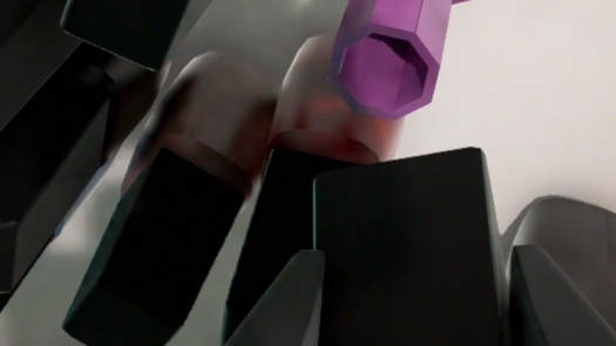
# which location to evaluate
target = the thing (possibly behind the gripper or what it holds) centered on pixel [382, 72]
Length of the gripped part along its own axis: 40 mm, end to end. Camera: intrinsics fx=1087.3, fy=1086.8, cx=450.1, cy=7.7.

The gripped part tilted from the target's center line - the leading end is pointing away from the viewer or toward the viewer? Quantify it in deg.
4° away
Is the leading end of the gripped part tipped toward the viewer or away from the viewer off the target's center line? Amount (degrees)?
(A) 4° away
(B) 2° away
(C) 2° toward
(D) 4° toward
A
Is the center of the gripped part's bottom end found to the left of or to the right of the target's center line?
Right
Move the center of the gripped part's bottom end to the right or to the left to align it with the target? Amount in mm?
8 mm left
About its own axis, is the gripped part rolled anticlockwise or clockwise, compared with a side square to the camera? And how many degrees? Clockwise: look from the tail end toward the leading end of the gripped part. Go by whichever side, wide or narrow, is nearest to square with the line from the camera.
7° anticlockwise
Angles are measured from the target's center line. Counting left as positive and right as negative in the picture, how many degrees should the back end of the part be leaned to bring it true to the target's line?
9°
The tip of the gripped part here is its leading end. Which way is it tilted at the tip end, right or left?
left
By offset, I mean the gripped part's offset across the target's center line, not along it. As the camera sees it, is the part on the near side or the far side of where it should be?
the far side
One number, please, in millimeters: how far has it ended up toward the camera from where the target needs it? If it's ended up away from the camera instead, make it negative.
-5 mm
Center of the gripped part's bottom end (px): [412, 227]
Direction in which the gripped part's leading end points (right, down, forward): [-0.07, -0.46, 0.89]
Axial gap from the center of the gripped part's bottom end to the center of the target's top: 22 mm
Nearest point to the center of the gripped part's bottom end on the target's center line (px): [354, 178]
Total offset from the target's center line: 9 mm
